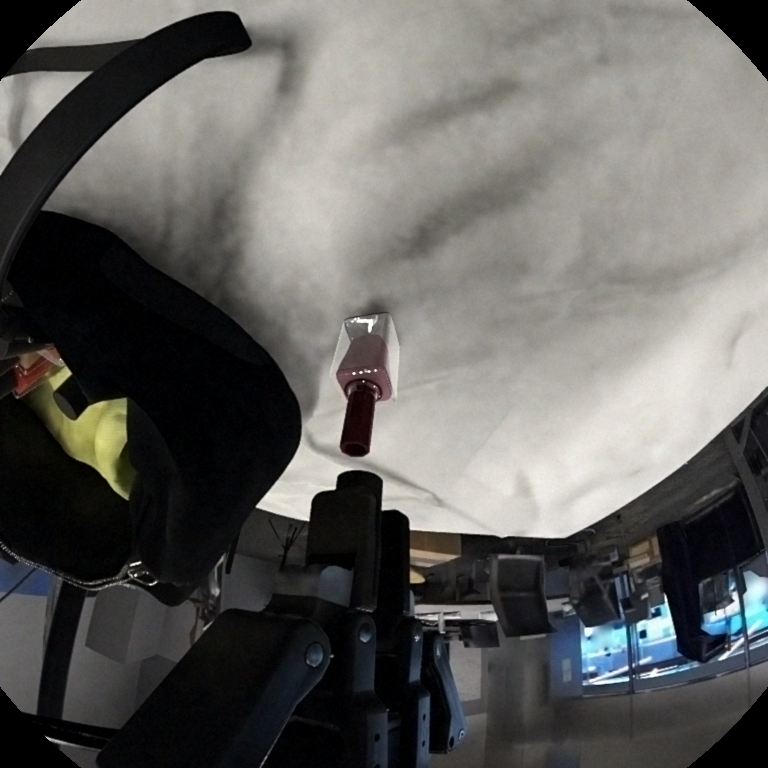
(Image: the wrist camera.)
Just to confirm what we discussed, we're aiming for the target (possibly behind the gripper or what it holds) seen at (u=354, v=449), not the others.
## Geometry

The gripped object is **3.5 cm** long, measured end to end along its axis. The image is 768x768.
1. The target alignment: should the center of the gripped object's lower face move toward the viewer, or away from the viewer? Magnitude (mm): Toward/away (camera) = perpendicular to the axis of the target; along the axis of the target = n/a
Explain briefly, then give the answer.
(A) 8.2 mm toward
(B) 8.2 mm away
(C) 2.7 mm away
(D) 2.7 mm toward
Leading end at [359, 480], target at [354, 449]
Gap along the axis ≈ 17.6 mm
Pushed straight on, it lands at [365, 440]
Its miss has a component of 10.8 px toward the viewer
Scale that way ≈ 1.32 px/mm
Offset = 10.8 / 1.32 = 8.2 mm
Answer: B
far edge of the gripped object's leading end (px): [358, 489]
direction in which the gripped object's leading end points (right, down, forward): [0.04, -0.74, 0.67]
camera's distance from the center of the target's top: 14.0 cm
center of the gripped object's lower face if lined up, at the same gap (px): [348, 488]
